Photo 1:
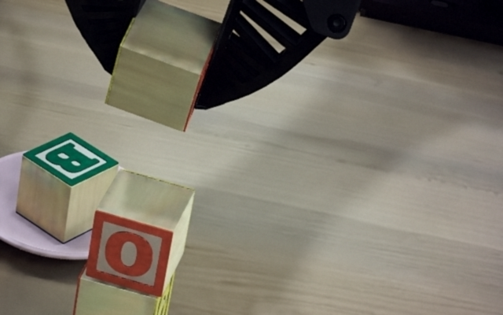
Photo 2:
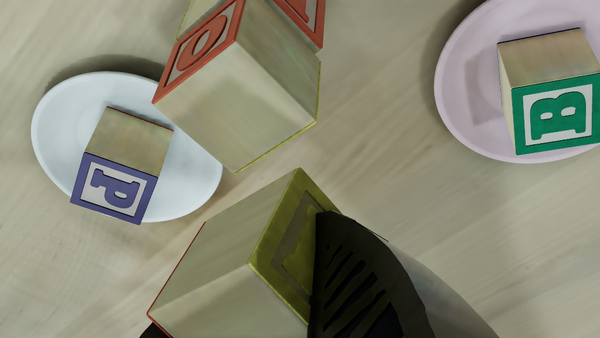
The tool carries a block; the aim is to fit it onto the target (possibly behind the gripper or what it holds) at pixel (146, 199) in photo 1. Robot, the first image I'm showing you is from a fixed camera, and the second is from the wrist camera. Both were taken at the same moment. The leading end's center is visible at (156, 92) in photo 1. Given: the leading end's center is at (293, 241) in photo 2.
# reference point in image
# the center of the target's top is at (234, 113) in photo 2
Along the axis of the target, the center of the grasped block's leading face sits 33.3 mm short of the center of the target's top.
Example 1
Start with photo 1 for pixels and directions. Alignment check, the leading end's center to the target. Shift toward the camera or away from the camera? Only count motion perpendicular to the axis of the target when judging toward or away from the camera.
Toward

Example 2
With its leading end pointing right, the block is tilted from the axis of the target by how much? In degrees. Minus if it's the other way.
-5

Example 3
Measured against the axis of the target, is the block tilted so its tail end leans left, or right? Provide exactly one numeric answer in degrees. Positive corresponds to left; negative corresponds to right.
-5

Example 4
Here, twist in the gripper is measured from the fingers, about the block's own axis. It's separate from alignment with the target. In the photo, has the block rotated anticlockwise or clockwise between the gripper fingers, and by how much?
It has rotated 2° anticlockwise between the fingers.

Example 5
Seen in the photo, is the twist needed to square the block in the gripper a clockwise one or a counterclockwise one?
It's a clockwise twist.

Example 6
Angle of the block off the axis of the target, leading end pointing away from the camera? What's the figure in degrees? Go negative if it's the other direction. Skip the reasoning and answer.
13

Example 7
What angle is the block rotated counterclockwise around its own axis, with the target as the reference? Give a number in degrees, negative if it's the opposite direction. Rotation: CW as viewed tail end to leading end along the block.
2

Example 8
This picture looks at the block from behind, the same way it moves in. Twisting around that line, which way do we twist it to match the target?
Clockwise.

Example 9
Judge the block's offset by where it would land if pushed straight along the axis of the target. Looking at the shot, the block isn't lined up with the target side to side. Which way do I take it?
Right

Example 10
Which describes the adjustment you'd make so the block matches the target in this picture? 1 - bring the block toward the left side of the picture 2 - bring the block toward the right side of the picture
2

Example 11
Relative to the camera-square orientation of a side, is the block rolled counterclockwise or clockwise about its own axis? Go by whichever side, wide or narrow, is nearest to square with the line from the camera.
Clockwise

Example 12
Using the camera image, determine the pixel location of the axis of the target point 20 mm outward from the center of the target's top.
(153, 153)

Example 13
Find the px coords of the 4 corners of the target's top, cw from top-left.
(119, 167), (195, 189), (173, 233), (94, 210)

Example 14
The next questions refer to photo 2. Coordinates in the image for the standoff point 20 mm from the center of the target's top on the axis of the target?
(222, 165)

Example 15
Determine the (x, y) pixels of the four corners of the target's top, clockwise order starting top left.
(149, 103), (233, 38), (318, 122), (234, 176)

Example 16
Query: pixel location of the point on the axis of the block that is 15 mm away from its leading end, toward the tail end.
(270, 289)

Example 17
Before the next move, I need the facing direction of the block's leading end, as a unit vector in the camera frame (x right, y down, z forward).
[0.29, -0.57, 0.77]

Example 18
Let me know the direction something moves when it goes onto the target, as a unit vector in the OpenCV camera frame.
[0.06, -0.65, 0.76]

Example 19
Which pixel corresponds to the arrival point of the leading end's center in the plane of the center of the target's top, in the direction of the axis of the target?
(302, 146)

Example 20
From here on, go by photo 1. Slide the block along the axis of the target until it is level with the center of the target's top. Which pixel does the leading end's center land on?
(143, 169)

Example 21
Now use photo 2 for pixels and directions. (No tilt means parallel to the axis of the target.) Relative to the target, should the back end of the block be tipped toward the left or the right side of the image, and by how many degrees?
Toward the right side, 14 degrees

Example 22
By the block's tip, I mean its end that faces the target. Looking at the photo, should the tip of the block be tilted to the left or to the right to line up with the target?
To the left.
